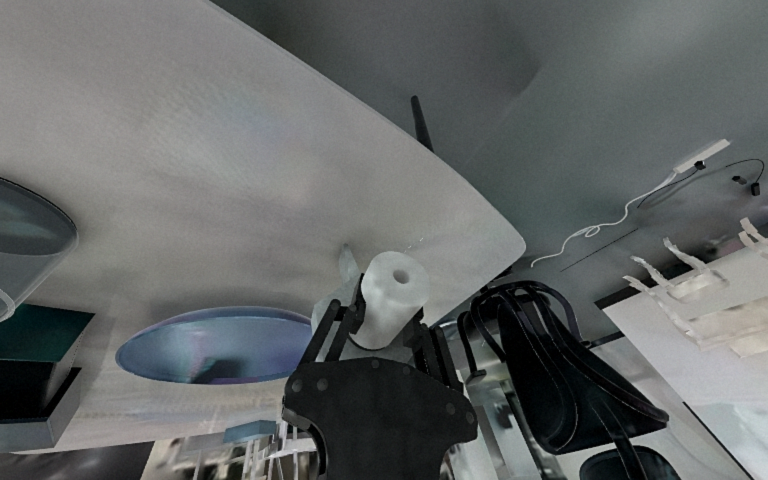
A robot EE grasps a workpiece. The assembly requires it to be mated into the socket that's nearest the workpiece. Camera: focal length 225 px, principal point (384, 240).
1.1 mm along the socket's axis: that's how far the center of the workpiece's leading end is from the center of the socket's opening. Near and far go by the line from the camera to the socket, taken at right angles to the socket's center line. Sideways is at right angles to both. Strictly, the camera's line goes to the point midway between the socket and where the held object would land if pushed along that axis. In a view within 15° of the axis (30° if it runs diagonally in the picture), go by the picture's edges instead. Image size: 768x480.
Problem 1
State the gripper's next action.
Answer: It's lined up and straight, so slide it straight in.
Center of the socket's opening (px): (370, 322)
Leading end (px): (370, 322)
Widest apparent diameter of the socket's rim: 56 px
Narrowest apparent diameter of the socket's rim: 50 px
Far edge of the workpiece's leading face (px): (382, 304)
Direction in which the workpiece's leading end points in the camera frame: [-0.34, 0.69, 0.64]
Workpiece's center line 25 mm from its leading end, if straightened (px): (380, 306)
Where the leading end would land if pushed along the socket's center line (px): (370, 323)
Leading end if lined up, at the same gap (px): (370, 322)
